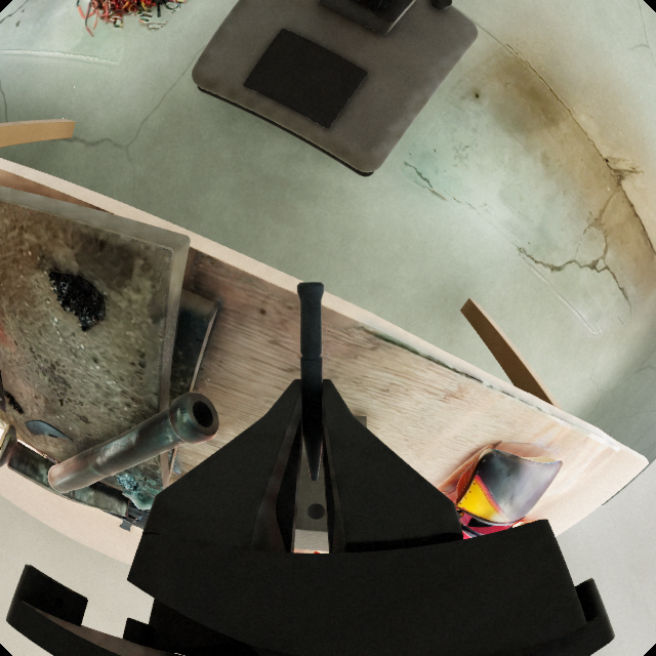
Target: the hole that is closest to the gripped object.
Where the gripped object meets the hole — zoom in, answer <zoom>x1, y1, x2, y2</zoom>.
<zoom>210, 400, 360, 550</zoom>
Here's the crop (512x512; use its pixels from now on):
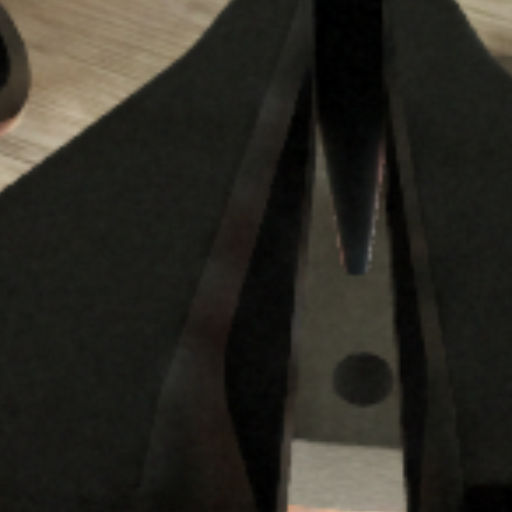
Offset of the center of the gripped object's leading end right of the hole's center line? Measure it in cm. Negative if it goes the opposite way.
0.00
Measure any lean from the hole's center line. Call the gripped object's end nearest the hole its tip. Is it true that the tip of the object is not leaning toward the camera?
No
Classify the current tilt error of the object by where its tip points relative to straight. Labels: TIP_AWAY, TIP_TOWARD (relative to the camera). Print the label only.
TIP_TOWARD
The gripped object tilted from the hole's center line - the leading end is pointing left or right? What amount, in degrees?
1 degree left
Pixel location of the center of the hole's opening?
(363, 379)
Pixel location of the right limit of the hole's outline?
(394, 377)
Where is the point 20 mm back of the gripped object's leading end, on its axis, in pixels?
(352, 130)
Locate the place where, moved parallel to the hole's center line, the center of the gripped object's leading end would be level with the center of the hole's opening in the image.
(362, 379)
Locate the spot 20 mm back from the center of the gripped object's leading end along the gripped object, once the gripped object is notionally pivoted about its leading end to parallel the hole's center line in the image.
(351, 174)
